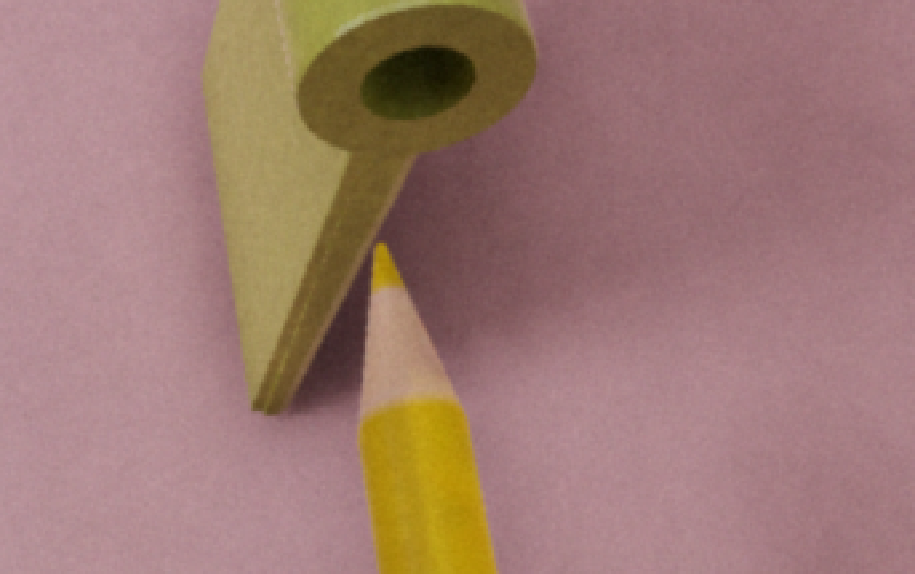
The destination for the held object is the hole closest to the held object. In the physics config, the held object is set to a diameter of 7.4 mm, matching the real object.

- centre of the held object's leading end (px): [380, 245]
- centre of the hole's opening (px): [418, 84]
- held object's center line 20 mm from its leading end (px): [429, 523]
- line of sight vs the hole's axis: 54.1 deg
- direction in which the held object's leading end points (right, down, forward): [-0.18, -0.82, 0.54]
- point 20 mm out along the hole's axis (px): [480, 332]
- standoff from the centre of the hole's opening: 8.6 mm
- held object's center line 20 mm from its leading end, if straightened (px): [438, 514]
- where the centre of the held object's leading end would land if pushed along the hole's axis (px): [358, 146]
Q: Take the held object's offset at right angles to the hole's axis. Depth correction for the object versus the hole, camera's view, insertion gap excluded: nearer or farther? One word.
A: nearer
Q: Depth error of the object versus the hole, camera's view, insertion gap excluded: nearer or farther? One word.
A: farther
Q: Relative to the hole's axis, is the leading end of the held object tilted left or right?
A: right
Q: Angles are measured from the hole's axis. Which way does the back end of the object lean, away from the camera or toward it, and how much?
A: Away from the camera, 4.0 degrees.
